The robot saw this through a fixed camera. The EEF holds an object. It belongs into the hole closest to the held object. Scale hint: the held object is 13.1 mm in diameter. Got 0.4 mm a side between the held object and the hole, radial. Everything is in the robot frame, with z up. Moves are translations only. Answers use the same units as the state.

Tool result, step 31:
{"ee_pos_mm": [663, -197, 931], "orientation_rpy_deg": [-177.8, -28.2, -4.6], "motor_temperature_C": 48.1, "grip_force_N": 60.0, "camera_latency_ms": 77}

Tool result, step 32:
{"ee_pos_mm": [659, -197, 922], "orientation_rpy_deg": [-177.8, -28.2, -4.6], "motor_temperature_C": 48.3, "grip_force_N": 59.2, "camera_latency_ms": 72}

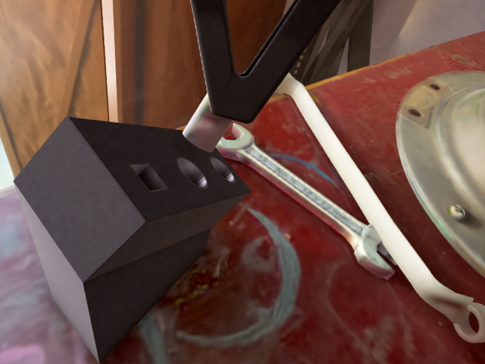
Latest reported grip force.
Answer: 59.2 N
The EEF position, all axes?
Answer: [659, -197, 922]
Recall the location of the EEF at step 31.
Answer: [663, -197, 931]
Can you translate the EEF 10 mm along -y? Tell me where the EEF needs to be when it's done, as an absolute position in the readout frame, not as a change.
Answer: [659, -207, 922]
